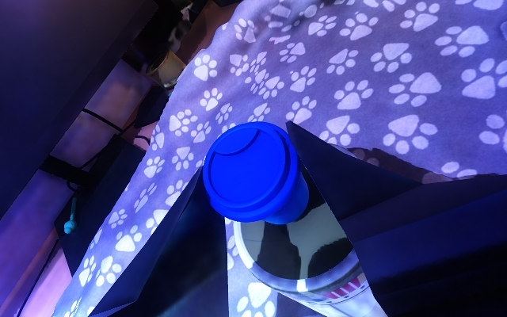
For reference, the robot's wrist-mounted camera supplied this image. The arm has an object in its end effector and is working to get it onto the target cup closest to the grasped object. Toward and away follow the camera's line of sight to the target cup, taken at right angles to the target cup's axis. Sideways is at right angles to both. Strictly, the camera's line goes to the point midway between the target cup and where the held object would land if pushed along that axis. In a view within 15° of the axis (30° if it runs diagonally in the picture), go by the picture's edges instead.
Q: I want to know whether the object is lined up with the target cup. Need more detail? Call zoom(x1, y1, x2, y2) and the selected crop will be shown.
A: zoom(150, 57, 410, 317)
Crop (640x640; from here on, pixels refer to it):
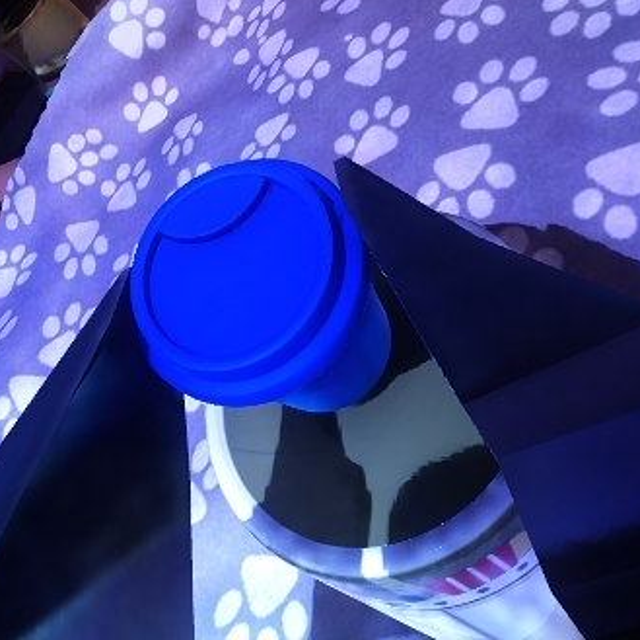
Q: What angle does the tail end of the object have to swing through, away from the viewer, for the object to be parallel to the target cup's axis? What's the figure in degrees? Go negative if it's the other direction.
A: 14
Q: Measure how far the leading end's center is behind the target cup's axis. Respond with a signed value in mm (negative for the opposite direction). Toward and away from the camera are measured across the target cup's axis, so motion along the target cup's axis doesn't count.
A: 4.7
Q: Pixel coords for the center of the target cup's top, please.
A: [358, 370]
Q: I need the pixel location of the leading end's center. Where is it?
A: [324, 344]
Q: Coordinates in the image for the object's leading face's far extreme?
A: [277, 306]
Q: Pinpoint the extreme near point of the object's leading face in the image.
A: [377, 385]
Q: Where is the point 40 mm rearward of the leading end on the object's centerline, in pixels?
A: [239, 272]
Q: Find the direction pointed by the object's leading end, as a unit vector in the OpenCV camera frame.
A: [0.40, 0.38, 0.83]
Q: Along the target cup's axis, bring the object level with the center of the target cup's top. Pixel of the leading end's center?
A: [343, 358]
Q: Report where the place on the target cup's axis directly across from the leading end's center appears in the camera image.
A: [340, 356]
